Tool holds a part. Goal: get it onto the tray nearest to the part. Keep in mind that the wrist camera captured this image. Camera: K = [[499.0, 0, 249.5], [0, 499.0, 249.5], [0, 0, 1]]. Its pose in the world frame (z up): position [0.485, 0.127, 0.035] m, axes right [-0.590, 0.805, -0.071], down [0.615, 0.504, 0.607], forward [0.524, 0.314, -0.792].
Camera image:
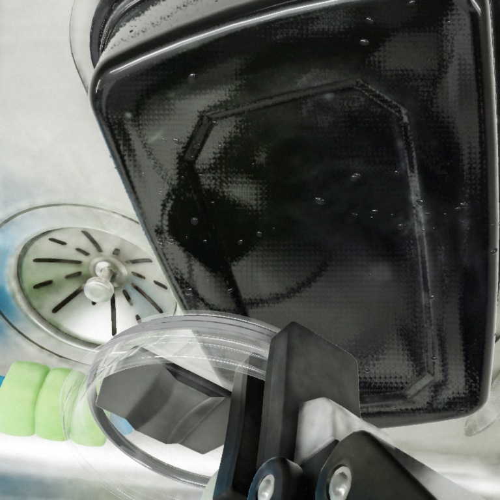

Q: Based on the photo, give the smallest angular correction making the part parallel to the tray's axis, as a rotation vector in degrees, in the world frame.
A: [-4, -1, 0]
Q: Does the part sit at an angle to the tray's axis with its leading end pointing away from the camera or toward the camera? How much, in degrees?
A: Away, 2 deg
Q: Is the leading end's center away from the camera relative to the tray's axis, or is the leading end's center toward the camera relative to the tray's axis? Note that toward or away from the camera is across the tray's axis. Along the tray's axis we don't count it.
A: Away
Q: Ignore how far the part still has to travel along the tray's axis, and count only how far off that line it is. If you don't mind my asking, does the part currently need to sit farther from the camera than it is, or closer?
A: closer
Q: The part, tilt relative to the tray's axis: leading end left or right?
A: Right
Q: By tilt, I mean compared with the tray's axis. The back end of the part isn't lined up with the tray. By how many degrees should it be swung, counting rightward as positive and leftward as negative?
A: +4°
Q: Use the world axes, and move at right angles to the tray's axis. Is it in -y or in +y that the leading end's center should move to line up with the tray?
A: +y
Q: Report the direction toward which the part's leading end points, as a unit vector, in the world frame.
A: [-0.02, 0.07, -1.00]
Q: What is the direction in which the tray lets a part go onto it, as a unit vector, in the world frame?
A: [0.00, 0.00, -1.00]
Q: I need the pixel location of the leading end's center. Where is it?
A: (219, 403)
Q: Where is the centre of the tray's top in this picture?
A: (328, 285)
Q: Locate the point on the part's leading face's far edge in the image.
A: (223, 473)
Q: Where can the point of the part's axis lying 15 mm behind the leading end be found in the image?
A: (209, 446)
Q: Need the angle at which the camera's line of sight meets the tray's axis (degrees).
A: 41 deg
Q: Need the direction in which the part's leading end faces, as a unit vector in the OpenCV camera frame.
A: [0.14, -0.58, 0.80]
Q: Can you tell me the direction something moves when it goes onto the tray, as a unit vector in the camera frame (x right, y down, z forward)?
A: [0.07, -0.61, 0.79]
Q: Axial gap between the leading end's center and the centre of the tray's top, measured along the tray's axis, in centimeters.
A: 3.7 cm
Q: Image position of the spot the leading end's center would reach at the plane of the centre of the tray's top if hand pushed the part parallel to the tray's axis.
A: (231, 318)
